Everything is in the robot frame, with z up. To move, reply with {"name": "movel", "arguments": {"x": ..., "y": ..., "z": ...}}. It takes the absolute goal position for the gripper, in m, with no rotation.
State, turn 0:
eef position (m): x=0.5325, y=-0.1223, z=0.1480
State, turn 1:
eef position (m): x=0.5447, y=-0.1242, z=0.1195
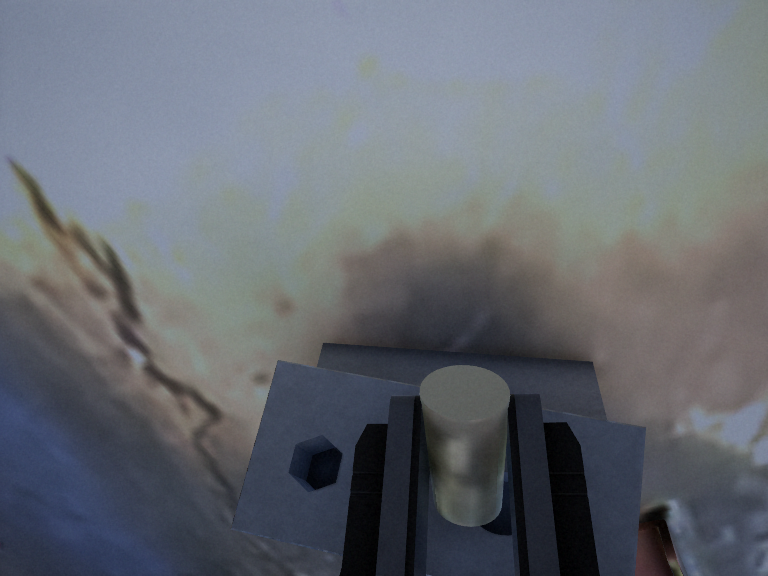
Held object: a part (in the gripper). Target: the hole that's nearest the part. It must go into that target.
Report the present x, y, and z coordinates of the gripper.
x=0.5447, y=-0.1242, z=0.1195
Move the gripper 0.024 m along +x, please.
{"name": "movel", "arguments": {"x": 0.5687, "y": -0.1242, "z": 0.1195}}
